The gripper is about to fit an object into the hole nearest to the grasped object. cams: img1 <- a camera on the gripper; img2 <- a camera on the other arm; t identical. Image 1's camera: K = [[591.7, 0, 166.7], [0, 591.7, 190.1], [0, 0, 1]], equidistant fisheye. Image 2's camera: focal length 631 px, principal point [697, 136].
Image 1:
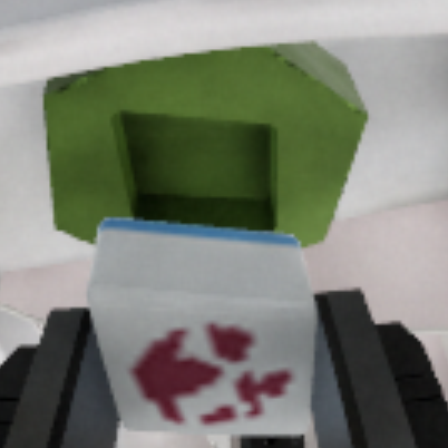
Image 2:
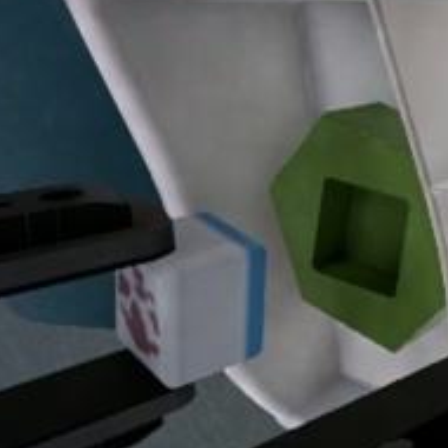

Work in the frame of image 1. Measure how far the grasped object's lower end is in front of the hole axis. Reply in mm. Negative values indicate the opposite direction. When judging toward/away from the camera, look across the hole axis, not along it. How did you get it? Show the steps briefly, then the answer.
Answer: Image 1: leading end at [207, 293], hole at [201, 178]
Image 2: leading end at [237, 280], hole at [358, 237]
Let g be the gap along the axis, d the offset away from image 1's camera, and s the offset to the right in image 1
s ≈ -0.1 mm
In image 1 it looks 19.3 mm out along the axis: 0.67 g + 0.74 d = 19.3
In image 2 it looks 27.3 mm out along the axis: 0.79 g - 0.51 d - 0.33 s = 27.3
Solving: g = 32.4 mm, d = -3.3 mm
Answer: 3.3

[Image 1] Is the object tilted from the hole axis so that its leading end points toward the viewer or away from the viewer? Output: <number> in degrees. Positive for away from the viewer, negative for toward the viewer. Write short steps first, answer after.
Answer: If it were straight, the object would be seen about 53° from end-on
It's seen about 41° from end-on
Its tail end leans 53 - 41 = 12° toward the viewer, so its leading end points away from the viewer
Answer: 12
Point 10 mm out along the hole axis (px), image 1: [203, 212]
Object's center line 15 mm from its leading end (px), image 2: [160, 302]
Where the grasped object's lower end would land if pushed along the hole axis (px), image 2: [349, 234]
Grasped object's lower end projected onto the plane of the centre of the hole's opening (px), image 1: [199, 166]
